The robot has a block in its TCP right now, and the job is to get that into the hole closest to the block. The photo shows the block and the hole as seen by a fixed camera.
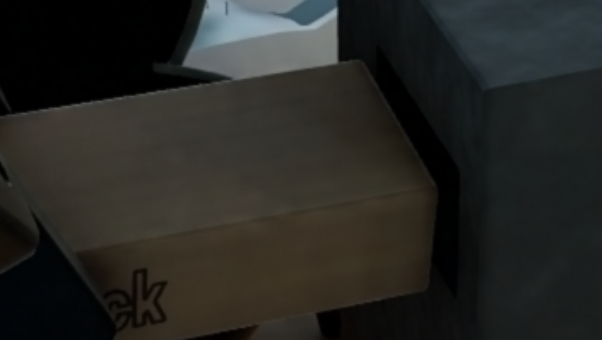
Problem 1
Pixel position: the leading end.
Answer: (395, 172)
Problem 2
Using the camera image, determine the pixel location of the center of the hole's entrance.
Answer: (415, 169)
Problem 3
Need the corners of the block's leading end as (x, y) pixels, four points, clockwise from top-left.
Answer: (362, 56), (440, 188), (429, 292), (354, 157)
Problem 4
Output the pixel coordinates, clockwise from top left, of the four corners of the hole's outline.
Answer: (376, 42), (459, 170), (457, 302), (376, 168)
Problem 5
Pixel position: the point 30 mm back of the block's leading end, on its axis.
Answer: (133, 219)
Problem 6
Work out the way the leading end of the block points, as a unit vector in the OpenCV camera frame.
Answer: [0.91, -0.15, 0.39]
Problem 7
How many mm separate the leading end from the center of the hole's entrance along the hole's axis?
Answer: 2 mm
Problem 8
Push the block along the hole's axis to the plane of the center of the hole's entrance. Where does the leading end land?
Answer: (416, 168)
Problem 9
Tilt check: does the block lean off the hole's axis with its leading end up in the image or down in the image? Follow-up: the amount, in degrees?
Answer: Down, 1 degree
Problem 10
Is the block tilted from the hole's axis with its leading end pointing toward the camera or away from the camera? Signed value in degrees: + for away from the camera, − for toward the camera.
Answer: 3
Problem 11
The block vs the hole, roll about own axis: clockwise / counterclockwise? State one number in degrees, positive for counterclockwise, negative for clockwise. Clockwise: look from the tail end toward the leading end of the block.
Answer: -5
